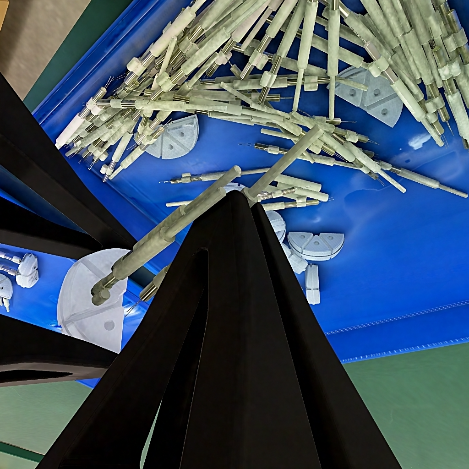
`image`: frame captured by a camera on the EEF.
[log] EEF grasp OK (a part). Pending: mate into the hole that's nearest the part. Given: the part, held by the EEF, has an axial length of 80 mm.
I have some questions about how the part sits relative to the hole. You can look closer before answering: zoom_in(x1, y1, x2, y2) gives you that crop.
zoom_in(80, 260, 180, 360)
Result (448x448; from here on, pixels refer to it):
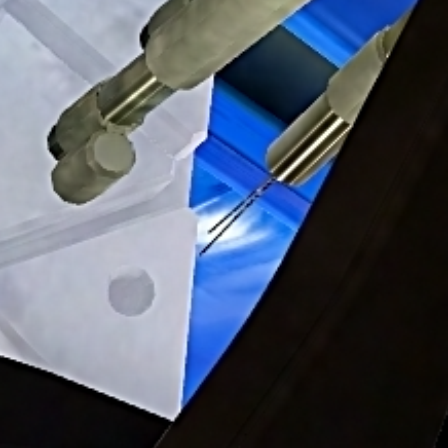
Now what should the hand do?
Tilt the part's tail end 8 deg down in the image and 6 deg toward the camera, pivoting on its leading end. Shift the part 2.6 mm toward the camera. Then guide it straight in.
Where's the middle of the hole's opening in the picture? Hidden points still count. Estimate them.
(128, 291)
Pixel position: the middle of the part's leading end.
(204, 243)
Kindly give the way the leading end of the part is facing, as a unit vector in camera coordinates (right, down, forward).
[-0.65, 0.59, 0.49]
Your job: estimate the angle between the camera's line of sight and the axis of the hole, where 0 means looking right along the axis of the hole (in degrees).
30
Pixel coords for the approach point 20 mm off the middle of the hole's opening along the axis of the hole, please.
(272, 200)
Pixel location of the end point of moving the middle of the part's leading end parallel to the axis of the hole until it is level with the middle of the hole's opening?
(156, 273)
